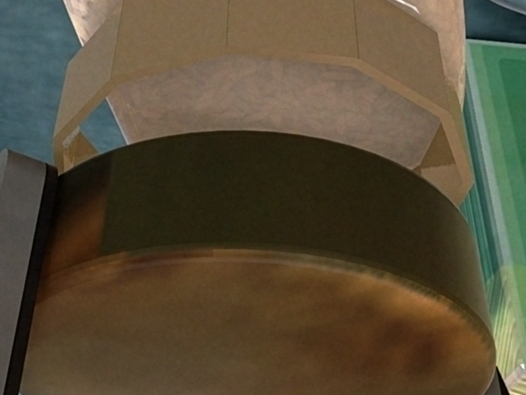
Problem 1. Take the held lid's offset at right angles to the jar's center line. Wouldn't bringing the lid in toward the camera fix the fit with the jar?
Yes
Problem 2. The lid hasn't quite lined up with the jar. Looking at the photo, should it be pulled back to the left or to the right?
It should be pulled back to the right.
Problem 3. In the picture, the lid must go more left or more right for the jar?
More right
